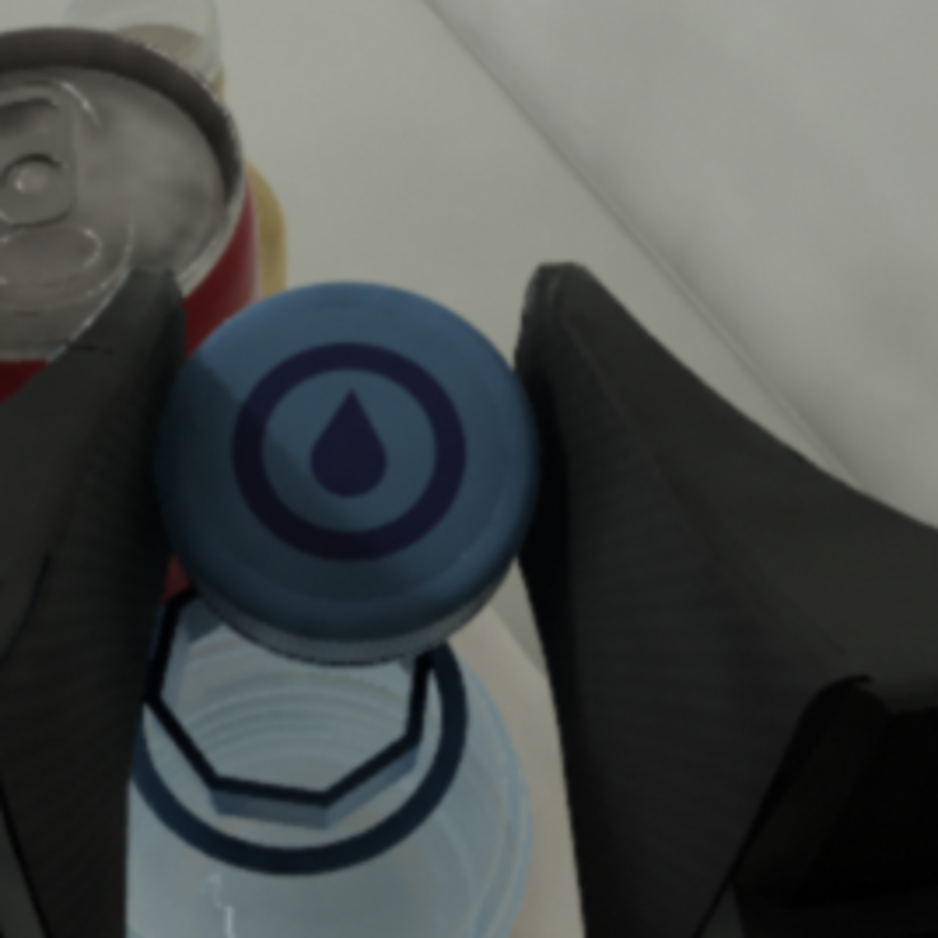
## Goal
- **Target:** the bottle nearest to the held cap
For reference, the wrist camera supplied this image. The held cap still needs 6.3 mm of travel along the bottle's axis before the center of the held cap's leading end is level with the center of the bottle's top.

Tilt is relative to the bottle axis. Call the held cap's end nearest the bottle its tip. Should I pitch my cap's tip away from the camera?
No.

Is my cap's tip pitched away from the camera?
Yes.

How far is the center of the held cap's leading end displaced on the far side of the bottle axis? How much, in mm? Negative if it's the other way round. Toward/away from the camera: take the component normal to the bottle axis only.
+14

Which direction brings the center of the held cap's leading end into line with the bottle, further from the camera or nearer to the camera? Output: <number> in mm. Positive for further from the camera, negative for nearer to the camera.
-14

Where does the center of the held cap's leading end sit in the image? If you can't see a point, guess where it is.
(344, 495)

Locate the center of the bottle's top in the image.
(289, 671)

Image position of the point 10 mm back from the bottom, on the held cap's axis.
(347, 461)

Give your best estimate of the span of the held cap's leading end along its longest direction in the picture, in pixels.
357

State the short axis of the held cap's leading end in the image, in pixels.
334

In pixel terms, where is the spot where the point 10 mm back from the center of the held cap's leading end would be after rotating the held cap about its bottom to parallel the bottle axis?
(347, 439)

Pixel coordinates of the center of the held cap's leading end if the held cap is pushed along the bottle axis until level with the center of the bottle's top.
(343, 525)

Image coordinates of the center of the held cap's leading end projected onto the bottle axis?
(288, 646)

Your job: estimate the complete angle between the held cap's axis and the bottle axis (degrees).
11.0
